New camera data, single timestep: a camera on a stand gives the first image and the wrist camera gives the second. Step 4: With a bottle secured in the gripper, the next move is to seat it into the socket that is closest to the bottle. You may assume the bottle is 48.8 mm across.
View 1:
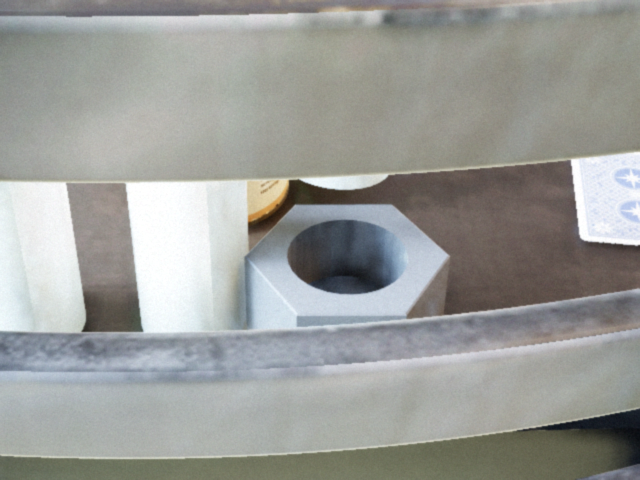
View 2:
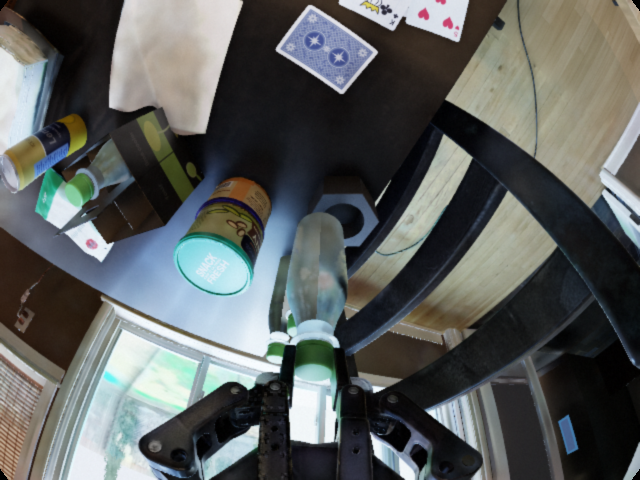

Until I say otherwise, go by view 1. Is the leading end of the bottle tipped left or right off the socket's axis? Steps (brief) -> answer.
Leading end at (334, 157)
10 mm back along its center line: (337, 137)
If it were straight, that would be at (334, 137)
The difference has a component of 2.4 px right
At about 2.42 px/mm, that's 2.4 / 2.42 = 1.0 mm
Its tail end leans asin(1.0 / 10) = 6° that way, so its leading end points left
So: left

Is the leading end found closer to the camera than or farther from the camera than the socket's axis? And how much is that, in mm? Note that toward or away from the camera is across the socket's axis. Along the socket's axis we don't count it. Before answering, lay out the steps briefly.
View 1: leading end at (334, 157), socket at (347, 255)
View 2: leading end at (319, 233), socket at (342, 222)
Let g be the gap along the axis, d the offset away from view 1's camera, and s the offset to the right in view 1
s ≈ -7.0 mm
In view 1 it looks 40.6 mm out along the axis: 0.79 g + 0.62 d + 0.01 s = 40.6
In view 2 it looks 10.3 mm out along the axis: 0.57 g - 0.49 d - 0.66 s = 10.3
Solving: g = 31.7 mm, d = 25.2 mm
So: 25.2 mm farther

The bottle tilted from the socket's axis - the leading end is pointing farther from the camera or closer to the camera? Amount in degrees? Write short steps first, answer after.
Leading end at (334, 157)
10 mm back along its center line: (337, 137)
If it were straight, that would be at (334, 137)
The difference has a component of 0.6 px farther from the camera
At about 1.28 px/mm, that's 0.6 / 1.28 = 0.5 mm
Its tail end leans asin(0.5 / 10) = 3° that way, so its leading end points closer to the camera
So: 3° closer

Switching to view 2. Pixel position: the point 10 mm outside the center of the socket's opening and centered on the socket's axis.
(343, 227)

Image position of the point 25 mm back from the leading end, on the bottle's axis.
(319, 246)

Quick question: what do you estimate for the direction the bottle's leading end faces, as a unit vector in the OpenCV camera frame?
[0.02, -0.53, 0.85]

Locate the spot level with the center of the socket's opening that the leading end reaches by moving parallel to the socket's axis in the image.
(320, 216)

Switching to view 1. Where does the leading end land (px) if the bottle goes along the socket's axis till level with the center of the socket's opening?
(332, 218)
